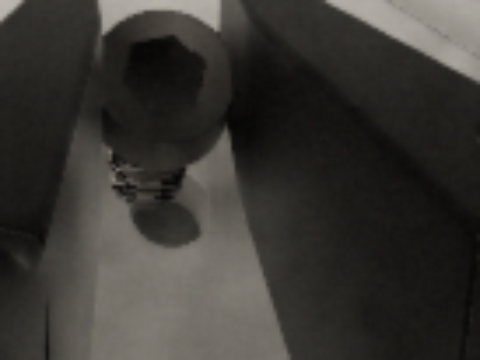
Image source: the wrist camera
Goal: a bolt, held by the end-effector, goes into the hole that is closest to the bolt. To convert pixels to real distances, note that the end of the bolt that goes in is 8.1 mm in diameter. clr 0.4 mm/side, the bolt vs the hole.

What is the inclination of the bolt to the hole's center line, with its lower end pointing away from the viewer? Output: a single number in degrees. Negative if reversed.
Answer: 3
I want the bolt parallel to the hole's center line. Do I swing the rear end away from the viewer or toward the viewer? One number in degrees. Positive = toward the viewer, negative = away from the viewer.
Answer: -3
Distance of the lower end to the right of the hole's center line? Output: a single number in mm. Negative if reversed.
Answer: -3
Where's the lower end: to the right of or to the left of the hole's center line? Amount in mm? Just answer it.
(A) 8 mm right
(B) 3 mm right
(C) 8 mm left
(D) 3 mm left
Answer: D
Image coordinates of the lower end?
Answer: [144, 172]
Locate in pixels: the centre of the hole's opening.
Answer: [170, 207]
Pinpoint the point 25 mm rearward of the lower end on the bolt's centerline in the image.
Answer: [161, 86]
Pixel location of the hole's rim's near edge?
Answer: [163, 245]
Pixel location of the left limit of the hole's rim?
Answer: [131, 198]
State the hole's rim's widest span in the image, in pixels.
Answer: 80 px
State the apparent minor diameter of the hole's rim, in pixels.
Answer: 74 px
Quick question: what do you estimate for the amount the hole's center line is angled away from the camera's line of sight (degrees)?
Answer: 20°
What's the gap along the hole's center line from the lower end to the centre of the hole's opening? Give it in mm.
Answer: 9 mm
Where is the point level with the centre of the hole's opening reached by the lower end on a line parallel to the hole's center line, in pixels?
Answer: [140, 202]
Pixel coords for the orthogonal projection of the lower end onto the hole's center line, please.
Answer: [176, 178]
